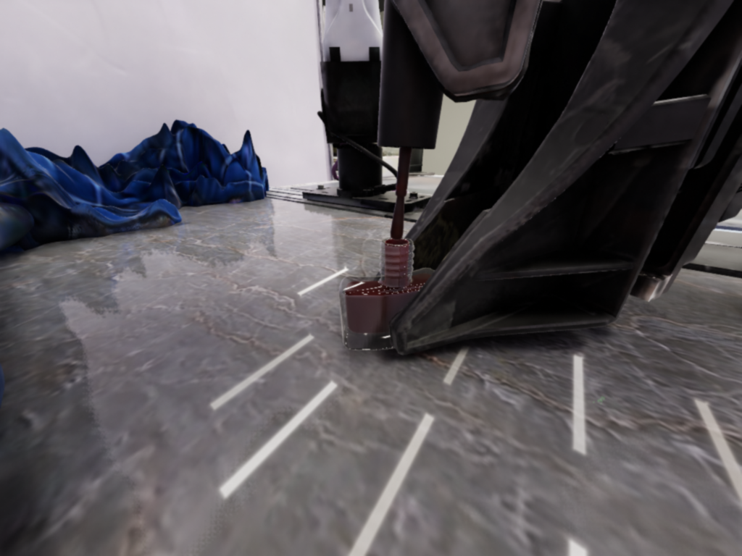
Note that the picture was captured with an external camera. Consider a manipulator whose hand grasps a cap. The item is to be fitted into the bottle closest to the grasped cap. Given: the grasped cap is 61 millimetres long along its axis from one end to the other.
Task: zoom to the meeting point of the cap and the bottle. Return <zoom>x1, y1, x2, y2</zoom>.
<zoom>330, 140, 480, 290</zoom>
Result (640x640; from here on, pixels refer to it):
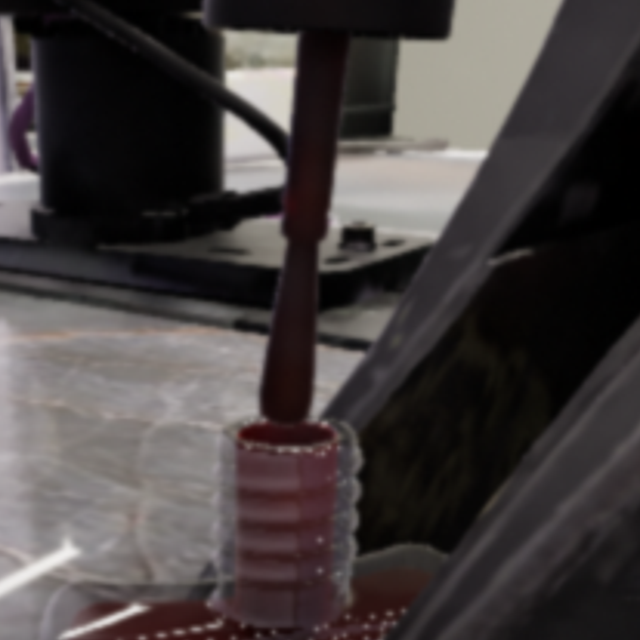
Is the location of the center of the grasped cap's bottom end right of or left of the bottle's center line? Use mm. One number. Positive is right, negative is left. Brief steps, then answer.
Bottom at x=283, y=420, bottle at x=287, y=433
Gap along the axis ≈ 2.6 mm
Pushed straight in, it lands at x=282, y=453
Its miss has a component of 4.2 px left
Scale that way ≈ 13.18 px/mm
Offset = 4.2 / 13.18 = 0.3 mm
Answer: -0.3
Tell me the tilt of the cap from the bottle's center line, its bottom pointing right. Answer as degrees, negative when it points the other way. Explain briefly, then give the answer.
Bottom at x=283, y=420
20 mm back along its center line: x=313, y=121
If it were straight, that would be at x=294, y=120
The difference has a component of 19.0 px right
At about 15.79 px/mm, that's 19.0 / 15.79 = 1.2 mm
Its tail end leans asin(1.2 / 20) = 3° that way, so its bottom points left
Answer: -3
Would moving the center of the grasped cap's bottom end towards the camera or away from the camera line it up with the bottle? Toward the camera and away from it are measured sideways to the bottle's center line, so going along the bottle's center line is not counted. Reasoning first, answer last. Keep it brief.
Bottom at x=283, y=420, bottle at x=287, y=433
Gap along the axis ≈ 2.6 mm
Pushed straight in, it lands at x=282, y=453
Its miss has a component of 20.3 px towards the camera
Scale that way ≈ 4.38 px/mm
Offset = 20.3 / 4.38 = 4.6 mm
Answer: away
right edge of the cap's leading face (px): x=310, y=422
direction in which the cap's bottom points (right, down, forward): [-0.05, 0.88, 0.47]
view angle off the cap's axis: 71°
